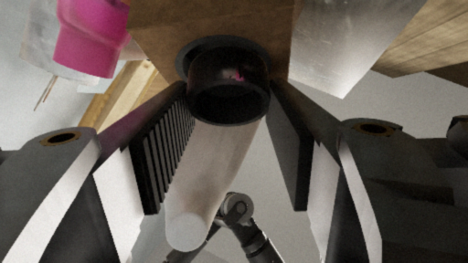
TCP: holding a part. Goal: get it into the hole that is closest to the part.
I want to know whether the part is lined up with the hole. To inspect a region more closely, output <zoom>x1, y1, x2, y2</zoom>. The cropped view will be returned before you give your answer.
<zoom>130, 0, 320, 190</zoom>
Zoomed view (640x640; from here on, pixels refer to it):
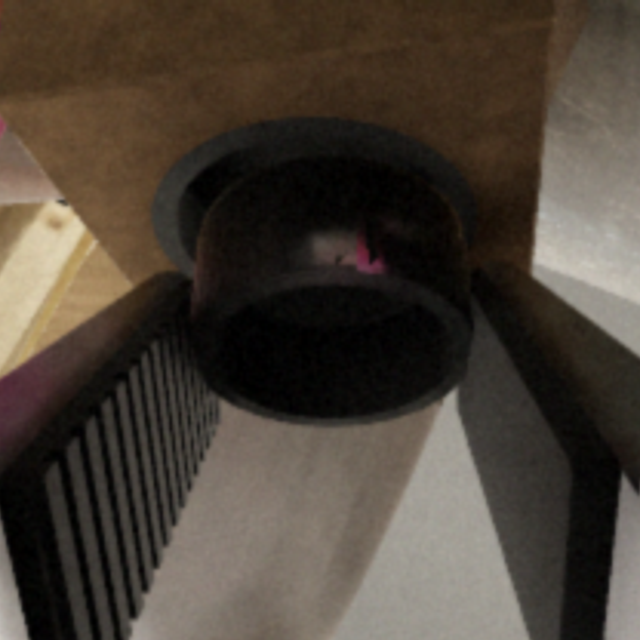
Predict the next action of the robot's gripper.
Swing the part's rear end 6° away from the camera, pivoting on its leading end. Move the part 2.1 mm left and 1.8 mm away from the camera. Then push it straight in.
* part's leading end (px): [332, 249]
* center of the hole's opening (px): [316, 234]
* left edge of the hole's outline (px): [177, 234]
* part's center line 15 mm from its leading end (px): [333, 344]
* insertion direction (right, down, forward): [-0.02, -0.93, 0.35]
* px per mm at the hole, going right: 7.3
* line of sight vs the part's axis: 50°
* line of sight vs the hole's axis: 55°
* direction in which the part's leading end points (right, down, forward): [-0.02, -0.89, 0.45]
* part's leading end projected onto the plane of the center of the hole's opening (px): [331, 226]
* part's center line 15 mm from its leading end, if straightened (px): [333, 350]
